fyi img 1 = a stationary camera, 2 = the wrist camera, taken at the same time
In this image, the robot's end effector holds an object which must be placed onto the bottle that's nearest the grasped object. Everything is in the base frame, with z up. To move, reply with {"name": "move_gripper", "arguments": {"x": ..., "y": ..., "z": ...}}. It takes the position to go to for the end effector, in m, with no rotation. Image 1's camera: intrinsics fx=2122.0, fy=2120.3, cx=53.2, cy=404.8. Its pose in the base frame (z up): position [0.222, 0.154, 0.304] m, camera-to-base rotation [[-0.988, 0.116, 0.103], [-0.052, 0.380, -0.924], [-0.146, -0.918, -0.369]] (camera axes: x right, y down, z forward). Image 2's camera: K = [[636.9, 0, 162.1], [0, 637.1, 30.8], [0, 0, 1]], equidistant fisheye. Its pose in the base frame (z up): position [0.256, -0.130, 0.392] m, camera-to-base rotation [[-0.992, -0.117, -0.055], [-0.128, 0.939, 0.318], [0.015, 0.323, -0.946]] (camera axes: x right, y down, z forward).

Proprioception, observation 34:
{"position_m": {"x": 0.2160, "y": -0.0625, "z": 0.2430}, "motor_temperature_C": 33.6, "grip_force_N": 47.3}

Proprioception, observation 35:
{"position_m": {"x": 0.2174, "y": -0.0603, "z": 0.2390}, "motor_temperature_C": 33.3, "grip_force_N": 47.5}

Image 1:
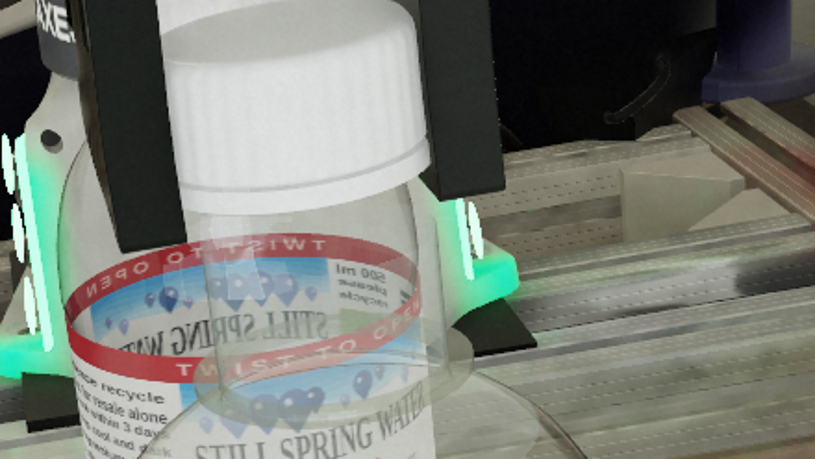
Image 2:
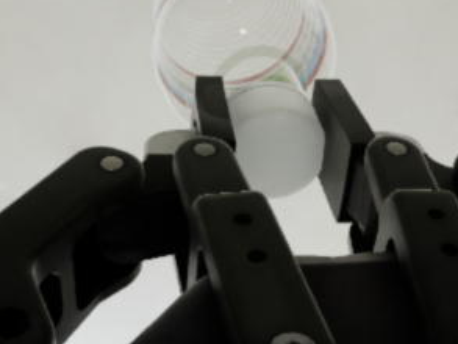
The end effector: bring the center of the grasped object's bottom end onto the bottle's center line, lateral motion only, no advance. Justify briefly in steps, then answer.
Now at {"x": 0.2174, "y": -0.0603, "z": 0.2390}
Move by {"x": -0.0018, "y": -0.0006, "z": 0.0000}
x: 0.2174 - 0.0018 = 0.2156
y: -0.0603 - 0.0006 = -0.0609
z: 0.2390 + 0.0000 = 0.2390
=> {"name": "move_gripper", "arguments": {"x": 0.2156, "y": -0.0609, "z": 0.2390}}

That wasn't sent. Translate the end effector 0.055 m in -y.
{"name": "move_gripper", "arguments": {"x": 0.2174, "y": -0.1153, "z": 0.2390}}

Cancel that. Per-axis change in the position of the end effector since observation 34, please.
{"x": 0.0014, "y": 0.0022, "z": -0.0040}

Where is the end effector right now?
{"x": 0.2174, "y": -0.0603, "z": 0.2390}
